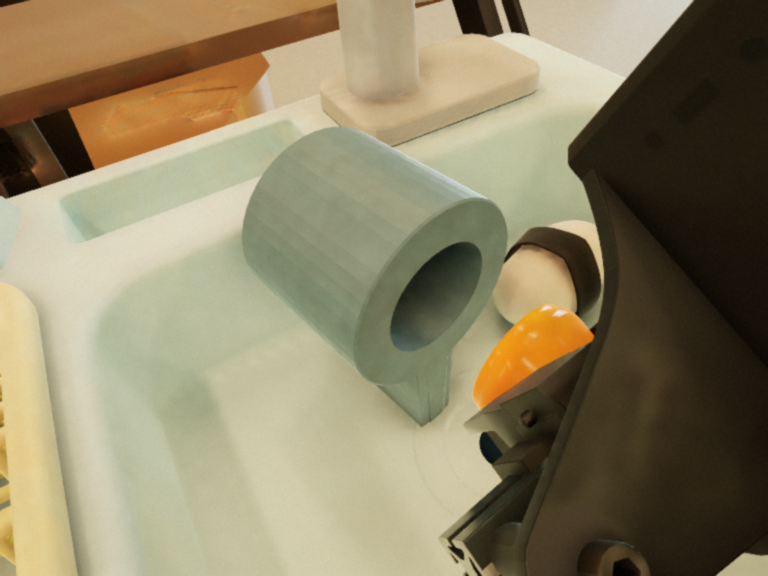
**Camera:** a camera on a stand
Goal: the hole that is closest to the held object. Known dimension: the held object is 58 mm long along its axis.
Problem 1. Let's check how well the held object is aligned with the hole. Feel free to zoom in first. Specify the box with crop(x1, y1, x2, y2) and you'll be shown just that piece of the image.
crop(370, 180, 640, 450)
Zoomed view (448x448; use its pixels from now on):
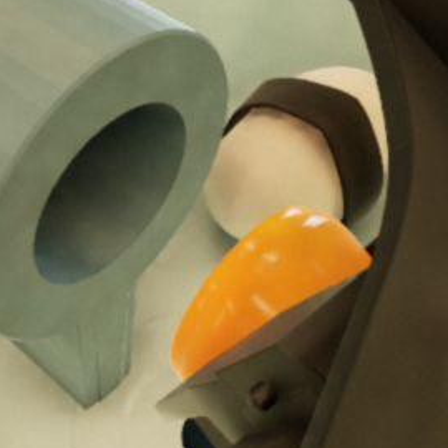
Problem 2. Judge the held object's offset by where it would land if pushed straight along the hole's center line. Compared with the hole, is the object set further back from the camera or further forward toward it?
Further forward
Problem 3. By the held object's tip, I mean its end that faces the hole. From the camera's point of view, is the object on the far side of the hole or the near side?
The near side
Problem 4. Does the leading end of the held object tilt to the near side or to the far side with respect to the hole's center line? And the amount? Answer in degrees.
3 degrees to the near side
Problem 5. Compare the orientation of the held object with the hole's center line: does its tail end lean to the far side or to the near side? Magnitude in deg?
3 degrees to the far side
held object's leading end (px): (233, 284)
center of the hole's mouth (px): (113, 196)
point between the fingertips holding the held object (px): (323, 376)
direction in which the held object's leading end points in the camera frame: [-0.67, -0.55, 0.51]
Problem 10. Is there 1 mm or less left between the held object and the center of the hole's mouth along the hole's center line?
no
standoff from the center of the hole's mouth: 25.2 mm
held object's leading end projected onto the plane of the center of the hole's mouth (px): (108, 195)
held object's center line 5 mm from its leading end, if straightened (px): (261, 304)
